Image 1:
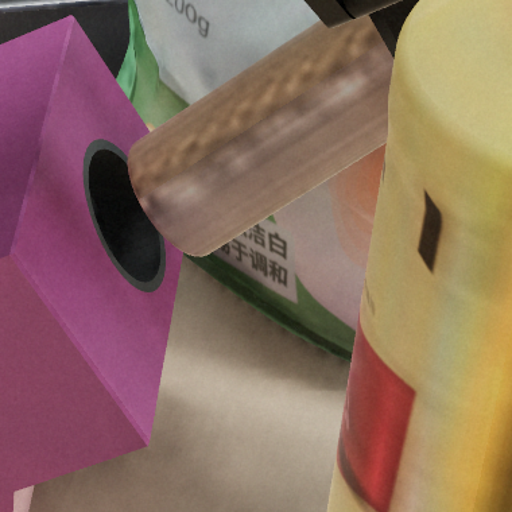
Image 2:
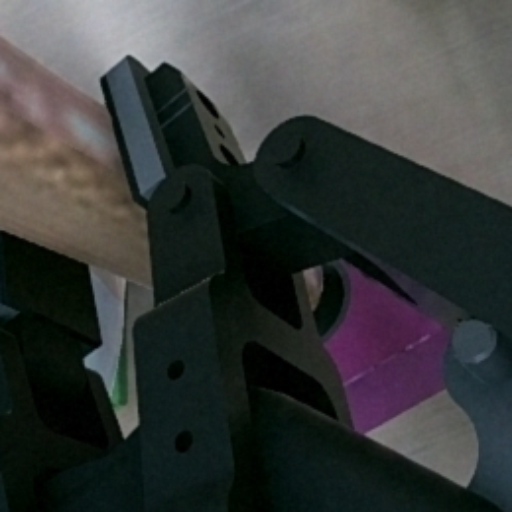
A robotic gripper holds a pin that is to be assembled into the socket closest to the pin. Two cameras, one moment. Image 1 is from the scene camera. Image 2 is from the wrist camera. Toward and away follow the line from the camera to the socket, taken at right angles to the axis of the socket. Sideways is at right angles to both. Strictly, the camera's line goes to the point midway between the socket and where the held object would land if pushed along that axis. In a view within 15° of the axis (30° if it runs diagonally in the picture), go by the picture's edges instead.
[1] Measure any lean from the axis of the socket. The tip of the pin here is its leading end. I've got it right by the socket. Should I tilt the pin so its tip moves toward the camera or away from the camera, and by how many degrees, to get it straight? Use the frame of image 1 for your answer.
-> Tip toward the camera, 3°

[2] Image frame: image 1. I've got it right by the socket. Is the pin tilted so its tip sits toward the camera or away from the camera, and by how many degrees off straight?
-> Tip away from the camera, 3°

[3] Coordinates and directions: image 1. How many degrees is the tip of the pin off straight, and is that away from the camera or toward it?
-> 3°, away from the camera

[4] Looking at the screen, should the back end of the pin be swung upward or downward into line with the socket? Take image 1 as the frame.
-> downward

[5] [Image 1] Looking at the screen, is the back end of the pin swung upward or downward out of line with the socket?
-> upward

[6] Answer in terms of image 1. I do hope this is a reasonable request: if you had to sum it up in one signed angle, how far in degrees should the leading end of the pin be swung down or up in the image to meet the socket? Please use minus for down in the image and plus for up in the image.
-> +11°
